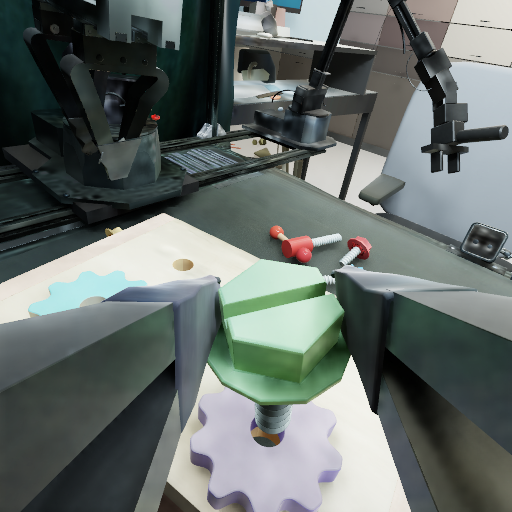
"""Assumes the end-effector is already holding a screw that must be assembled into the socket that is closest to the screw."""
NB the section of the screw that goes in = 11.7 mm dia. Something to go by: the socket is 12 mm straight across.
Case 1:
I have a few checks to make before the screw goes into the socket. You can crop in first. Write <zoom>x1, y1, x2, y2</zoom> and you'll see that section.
<zoom>150, 270, 360, 480</zoom>
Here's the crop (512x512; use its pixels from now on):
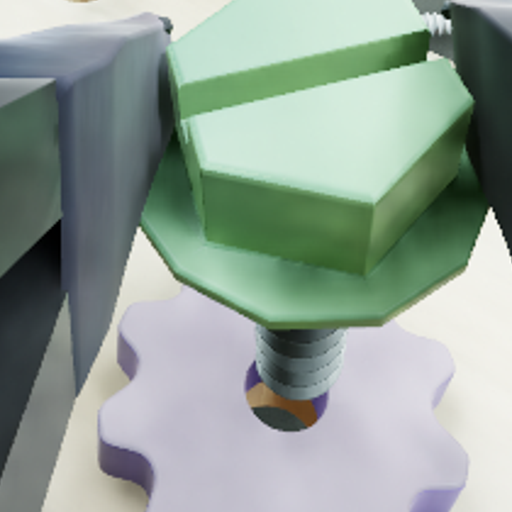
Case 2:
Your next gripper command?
Tilt the screw's rear end 6° to the right and 9° further from the camera, pivoting on its bottom. Shift the screw 1.6 mm further from the camera. Then guide it straight in.
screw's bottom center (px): [295, 359]
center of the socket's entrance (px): [286, 388]
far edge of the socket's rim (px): [297, 350]
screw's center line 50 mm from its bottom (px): [306, 127]
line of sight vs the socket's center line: 30°
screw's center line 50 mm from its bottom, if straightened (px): [371, 86]
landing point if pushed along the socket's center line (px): [284, 399]
